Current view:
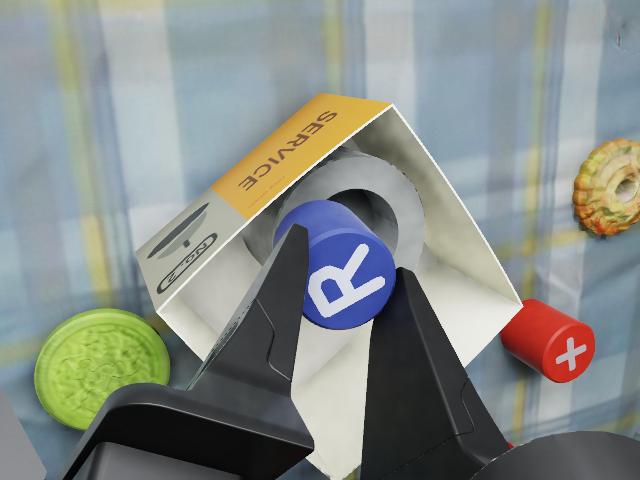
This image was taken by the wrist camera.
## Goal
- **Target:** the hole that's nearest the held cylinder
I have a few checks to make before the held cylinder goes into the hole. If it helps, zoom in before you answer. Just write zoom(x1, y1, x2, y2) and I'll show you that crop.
zoom(150, 120, 440, 410)
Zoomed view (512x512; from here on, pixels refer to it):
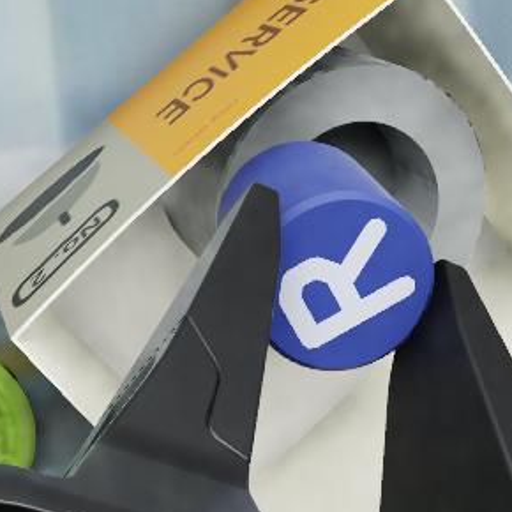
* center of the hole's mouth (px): [358, 210]
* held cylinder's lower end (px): [298, 220]
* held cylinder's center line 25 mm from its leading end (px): [335, 276]
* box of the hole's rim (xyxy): [273, 121, 438, 296]
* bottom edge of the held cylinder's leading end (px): [297, 298]
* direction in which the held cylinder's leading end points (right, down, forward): [-0.22, -0.32, 0.92]

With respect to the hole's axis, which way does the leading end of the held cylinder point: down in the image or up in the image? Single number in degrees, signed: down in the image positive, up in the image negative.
-3

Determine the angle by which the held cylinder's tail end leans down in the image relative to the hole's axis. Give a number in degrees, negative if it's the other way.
+3

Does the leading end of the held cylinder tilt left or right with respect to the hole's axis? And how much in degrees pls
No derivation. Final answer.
right, 9 degrees

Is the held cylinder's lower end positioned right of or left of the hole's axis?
left

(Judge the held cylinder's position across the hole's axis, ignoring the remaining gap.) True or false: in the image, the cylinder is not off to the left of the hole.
False
